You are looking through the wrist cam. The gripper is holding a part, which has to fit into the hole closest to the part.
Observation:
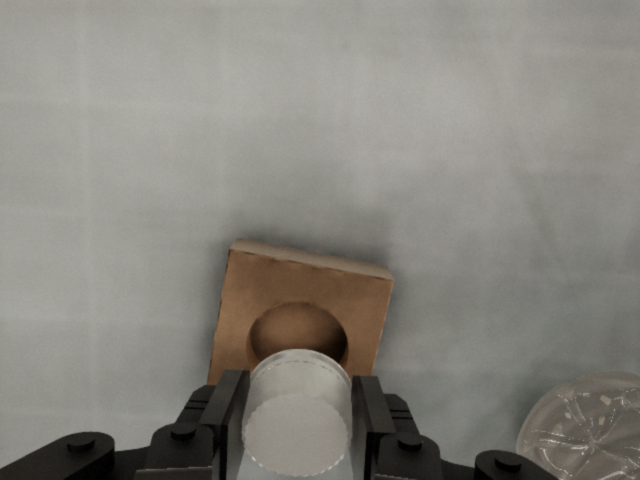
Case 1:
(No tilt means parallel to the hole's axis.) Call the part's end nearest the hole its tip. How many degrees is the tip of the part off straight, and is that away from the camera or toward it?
5°, toward the camera
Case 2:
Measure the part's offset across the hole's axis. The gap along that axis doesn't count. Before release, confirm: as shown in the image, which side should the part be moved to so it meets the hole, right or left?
Left
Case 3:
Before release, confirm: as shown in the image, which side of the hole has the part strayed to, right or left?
Right
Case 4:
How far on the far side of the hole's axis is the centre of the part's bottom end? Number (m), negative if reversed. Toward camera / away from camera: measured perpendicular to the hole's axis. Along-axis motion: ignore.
0.0041
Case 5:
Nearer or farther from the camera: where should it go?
nearer
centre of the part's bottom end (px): [300, 396]
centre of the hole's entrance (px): [297, 349]
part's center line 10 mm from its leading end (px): [298, 417]
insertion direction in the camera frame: [0.00, -0.21, 0.98]
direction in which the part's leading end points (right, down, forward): [0.01, -0.30, 0.96]
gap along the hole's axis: 0.0239 m
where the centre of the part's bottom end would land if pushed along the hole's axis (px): [302, 361]
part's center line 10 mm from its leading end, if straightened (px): [298, 414]
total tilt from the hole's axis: 5°
